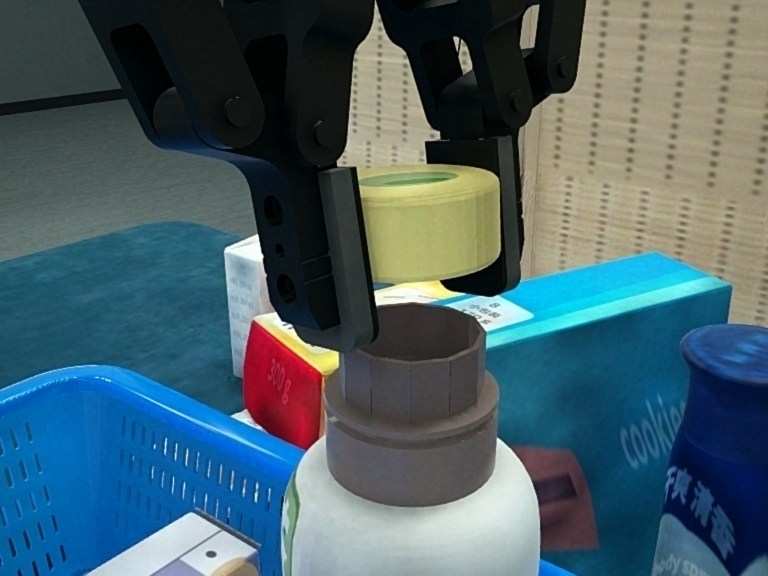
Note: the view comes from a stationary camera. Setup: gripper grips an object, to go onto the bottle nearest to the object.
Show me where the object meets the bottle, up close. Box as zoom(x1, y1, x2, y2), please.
zoom(270, 120, 570, 420)
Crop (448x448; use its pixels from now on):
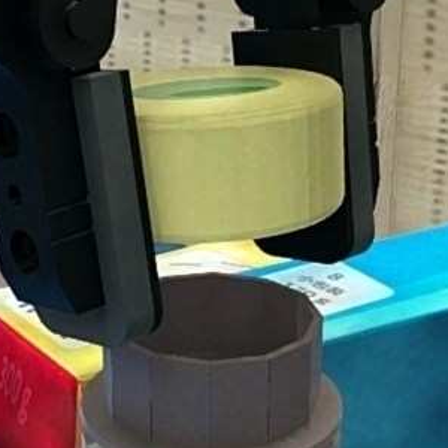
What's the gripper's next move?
Swing the object's upper end 3° right and 4° toward the camera, pivoting on its lower end. Then push it straight on.
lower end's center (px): (210, 205)
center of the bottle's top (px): (211, 314)
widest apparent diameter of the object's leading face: 266 px
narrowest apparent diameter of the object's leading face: 74 px
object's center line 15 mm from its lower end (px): (205, 108)
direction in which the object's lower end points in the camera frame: [0.06, 0.95, 0.31]
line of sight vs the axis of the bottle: 65°
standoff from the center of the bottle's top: 18 mm
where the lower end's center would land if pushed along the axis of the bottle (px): (209, 313)
